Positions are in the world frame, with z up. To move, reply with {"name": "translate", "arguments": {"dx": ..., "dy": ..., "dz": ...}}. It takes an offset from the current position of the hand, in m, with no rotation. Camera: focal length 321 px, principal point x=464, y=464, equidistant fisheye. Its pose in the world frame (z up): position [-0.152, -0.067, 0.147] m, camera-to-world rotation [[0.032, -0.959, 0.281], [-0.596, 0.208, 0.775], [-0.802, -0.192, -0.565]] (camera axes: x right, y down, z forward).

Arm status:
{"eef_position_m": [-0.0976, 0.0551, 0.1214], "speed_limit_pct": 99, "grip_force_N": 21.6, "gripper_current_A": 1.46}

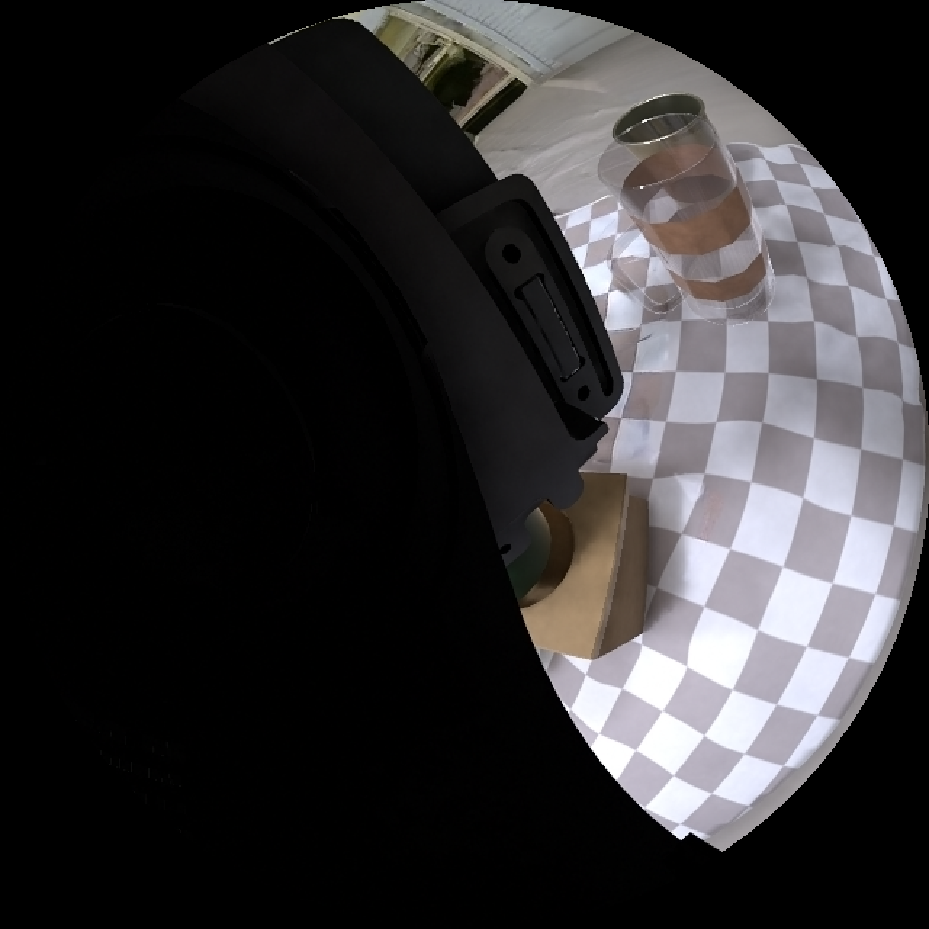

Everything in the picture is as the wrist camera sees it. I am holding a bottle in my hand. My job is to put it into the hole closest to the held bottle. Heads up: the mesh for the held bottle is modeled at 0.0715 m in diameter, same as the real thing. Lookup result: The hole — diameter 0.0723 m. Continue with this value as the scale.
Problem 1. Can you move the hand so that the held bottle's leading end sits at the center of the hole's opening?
{"name": "translate", "arguments": {"dx": 0.0032, "dy": -0.0049, "dz": -0.0120}}
